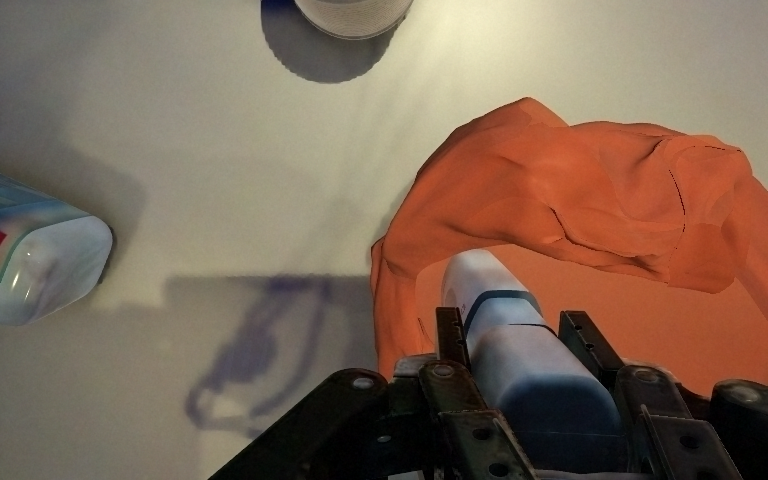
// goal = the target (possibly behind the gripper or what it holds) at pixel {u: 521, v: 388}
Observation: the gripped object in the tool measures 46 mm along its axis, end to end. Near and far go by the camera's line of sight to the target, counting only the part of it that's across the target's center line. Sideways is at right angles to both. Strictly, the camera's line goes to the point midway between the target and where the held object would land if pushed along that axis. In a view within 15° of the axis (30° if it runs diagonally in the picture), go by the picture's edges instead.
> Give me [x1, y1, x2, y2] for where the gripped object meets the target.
[380, 250, 610, 480]
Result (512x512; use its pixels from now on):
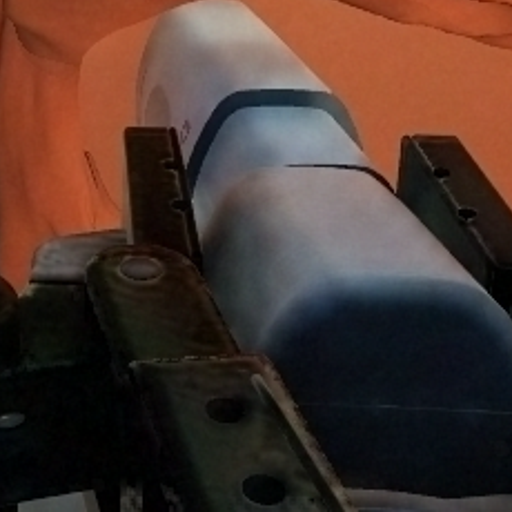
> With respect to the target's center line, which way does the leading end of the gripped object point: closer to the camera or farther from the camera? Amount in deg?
farther, 6°
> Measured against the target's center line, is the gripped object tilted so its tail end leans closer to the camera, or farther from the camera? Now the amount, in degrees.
closer, 6°
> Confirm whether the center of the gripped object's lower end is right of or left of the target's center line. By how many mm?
left, 3.6 mm
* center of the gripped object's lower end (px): [299, 339]
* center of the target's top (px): [315, 308]
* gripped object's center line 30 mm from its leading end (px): [353, 448]
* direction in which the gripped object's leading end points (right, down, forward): [0.05, -0.08, 1.00]
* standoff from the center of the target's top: 5.6 mm
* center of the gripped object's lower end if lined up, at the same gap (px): [325, 328]
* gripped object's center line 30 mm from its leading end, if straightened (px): [364, 476]
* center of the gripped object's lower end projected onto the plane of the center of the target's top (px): [289, 318]
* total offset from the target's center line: 3.6 mm
